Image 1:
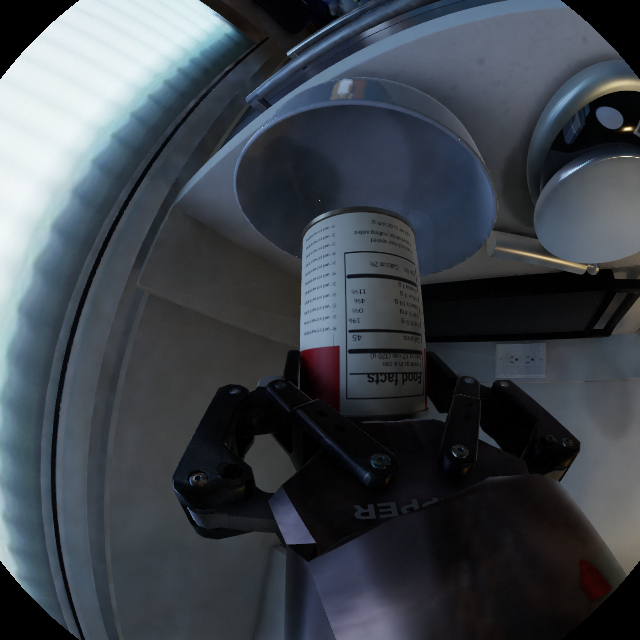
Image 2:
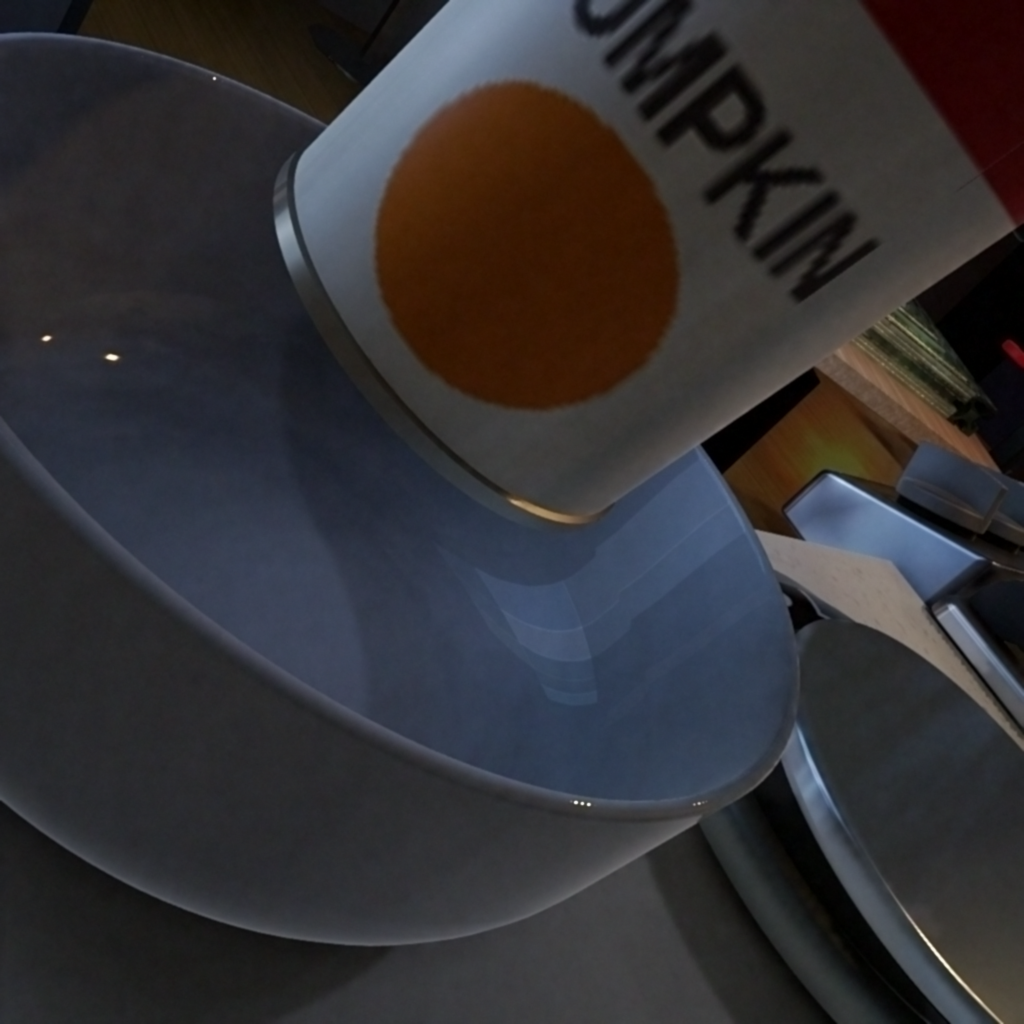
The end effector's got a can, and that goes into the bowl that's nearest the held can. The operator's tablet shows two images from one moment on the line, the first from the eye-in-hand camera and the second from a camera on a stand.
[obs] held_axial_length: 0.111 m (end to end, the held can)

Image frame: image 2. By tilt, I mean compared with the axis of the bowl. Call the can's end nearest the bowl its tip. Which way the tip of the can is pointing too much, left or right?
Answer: It points too much to the left.
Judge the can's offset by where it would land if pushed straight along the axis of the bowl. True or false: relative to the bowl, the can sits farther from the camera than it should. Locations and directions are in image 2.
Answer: False
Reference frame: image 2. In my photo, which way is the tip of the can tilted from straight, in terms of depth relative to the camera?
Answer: Away from the camera
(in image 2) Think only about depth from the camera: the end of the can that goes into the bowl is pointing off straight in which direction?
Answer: Away from the camera
